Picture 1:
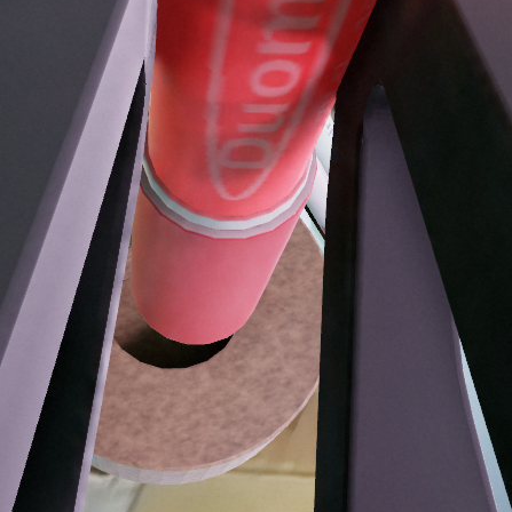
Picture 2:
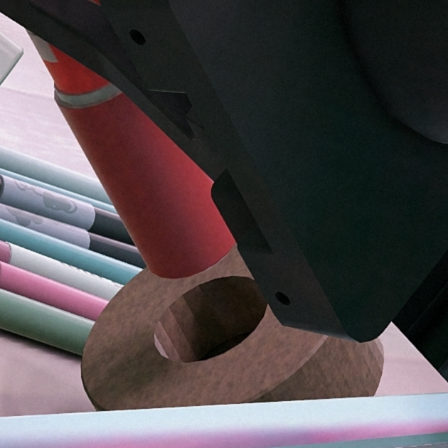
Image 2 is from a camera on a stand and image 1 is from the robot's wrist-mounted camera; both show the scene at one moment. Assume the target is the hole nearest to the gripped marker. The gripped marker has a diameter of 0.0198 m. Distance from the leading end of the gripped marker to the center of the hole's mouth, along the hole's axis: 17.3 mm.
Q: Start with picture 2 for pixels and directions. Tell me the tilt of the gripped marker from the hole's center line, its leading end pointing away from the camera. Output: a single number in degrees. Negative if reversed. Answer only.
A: 0

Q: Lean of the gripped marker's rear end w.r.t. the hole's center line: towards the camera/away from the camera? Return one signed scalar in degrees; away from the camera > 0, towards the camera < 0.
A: 0
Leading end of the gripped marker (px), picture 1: [195, 283]
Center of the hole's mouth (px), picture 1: [172, 299]
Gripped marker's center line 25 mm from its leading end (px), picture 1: [209, 221]
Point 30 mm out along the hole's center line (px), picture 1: [183, 234]
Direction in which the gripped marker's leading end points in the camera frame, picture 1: [-0.08, 0.39, 0.92]
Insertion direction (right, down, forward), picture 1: [-0.08, 0.40, 0.91]
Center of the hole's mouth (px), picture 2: [210, 318]
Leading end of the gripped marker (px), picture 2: [194, 247]
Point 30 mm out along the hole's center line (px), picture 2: [149, 207]
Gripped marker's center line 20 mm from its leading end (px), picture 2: [153, 170]
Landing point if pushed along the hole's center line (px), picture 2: [228, 310]
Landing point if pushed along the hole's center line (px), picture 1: [187, 316]

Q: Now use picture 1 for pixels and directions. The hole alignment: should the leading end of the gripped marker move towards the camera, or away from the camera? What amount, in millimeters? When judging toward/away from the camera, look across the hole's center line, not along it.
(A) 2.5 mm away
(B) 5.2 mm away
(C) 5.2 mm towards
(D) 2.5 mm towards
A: A

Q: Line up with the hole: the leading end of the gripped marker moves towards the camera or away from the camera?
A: Away
